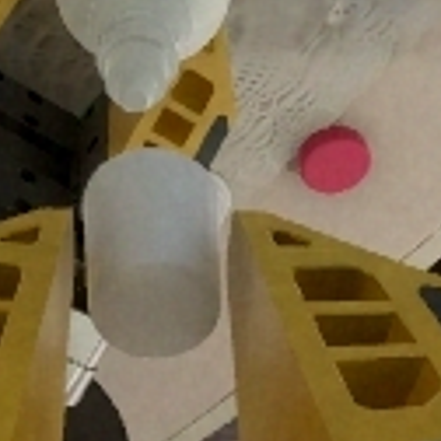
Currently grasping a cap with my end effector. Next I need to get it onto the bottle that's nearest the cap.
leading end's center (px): (151, 206)
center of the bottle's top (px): (135, 101)
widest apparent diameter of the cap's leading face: 138 px
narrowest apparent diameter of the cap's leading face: 115 px
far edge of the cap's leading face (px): (150, 261)
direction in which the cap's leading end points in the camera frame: [-0.15, -0.35, 0.92]
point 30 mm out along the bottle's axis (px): (131, 197)
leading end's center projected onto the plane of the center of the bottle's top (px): (152, 120)

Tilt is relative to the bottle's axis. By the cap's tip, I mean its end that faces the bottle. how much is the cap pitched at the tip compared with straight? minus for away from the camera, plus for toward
-8°

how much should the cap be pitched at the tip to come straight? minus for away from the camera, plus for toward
+8°

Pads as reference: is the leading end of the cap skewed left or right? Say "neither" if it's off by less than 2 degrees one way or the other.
neither

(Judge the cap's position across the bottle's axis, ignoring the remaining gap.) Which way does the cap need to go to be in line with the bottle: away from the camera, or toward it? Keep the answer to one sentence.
It needs to go toward the camera.

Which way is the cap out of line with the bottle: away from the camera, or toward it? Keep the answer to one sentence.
It is out of line away from the camera.
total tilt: 8 degrees
